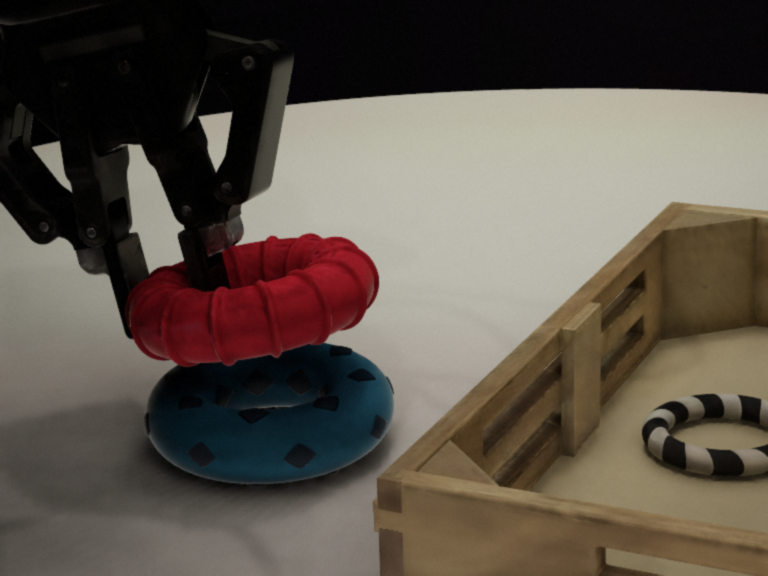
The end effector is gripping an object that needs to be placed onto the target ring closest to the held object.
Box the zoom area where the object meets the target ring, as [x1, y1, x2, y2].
[60, 160, 410, 510]
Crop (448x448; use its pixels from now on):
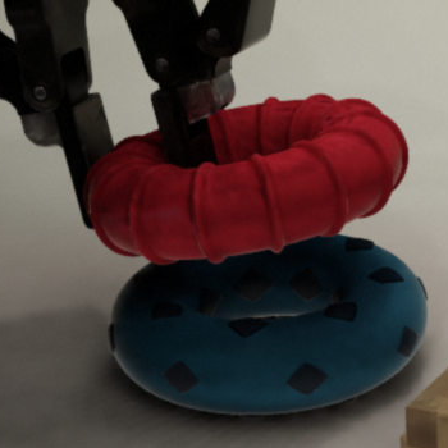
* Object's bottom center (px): (255, 221)
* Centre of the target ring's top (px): (266, 273)
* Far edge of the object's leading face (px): (254, 185)
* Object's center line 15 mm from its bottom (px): (245, 174)
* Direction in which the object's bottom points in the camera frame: [0.17, 0.95, 0.26]
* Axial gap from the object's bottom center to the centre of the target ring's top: 17.9 mm

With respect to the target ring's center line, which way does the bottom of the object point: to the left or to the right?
Right

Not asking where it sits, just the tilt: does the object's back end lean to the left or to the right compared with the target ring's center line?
Left

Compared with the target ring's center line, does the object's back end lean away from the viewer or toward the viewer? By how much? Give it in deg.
5.2 degrees away

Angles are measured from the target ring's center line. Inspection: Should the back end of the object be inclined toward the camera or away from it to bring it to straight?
The back end should be inclined 5.2° toward the camera.

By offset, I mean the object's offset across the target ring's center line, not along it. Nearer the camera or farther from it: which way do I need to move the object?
Farther from it.

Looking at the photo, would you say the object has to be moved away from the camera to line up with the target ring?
Yes
